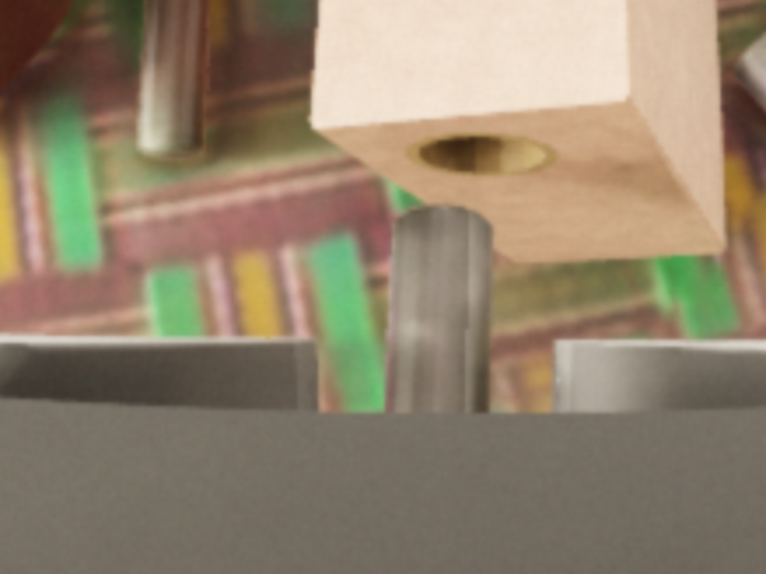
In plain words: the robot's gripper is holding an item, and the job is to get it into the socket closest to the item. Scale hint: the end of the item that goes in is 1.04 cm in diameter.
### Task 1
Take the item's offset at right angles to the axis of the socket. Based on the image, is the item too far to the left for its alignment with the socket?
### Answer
Yes
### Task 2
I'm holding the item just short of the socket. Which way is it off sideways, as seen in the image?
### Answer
Left.
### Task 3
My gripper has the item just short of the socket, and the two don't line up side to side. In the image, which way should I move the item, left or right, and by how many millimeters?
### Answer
Right, 4 mm
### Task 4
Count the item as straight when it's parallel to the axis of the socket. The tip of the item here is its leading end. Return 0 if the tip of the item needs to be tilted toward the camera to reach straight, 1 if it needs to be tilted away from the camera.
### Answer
0
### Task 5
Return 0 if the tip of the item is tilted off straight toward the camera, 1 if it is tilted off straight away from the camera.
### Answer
1
